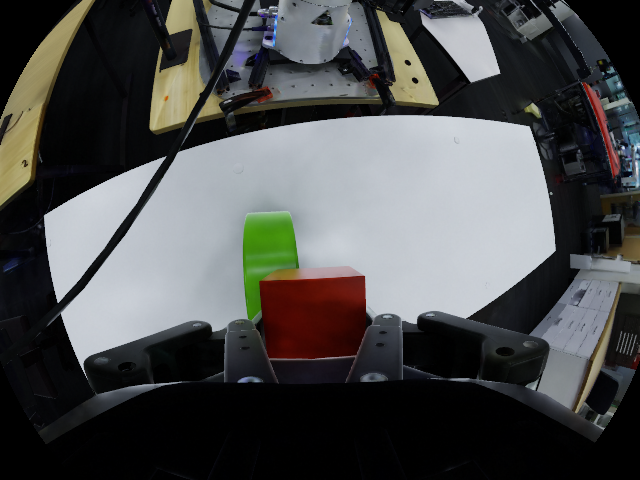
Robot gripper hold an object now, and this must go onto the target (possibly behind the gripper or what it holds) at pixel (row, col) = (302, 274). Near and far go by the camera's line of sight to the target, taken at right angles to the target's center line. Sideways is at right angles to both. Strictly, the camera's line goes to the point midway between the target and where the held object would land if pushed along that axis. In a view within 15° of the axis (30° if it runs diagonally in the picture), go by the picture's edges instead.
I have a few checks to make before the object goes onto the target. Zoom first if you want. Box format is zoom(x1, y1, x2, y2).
zoom(180, 190, 420, 430)
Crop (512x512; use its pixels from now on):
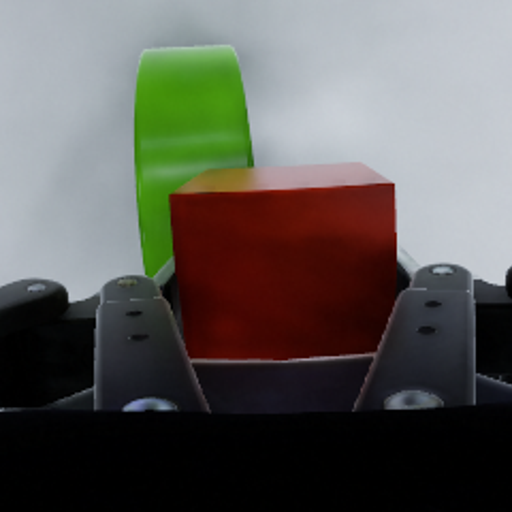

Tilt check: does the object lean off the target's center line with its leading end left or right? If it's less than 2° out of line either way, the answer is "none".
right

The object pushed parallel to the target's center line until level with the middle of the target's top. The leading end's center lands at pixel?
(283, 237)

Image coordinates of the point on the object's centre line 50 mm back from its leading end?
(286, 294)

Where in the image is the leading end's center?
(287, 242)

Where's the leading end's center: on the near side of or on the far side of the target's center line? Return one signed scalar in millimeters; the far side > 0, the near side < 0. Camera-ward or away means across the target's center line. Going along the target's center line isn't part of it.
10

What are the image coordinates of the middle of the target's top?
(200, 239)

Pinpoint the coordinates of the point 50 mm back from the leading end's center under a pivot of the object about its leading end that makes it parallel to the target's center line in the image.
(327, 294)

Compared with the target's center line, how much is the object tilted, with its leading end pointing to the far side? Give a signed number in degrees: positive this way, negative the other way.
4

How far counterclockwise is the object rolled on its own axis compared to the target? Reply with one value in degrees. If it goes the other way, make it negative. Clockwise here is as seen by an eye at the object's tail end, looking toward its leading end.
-1
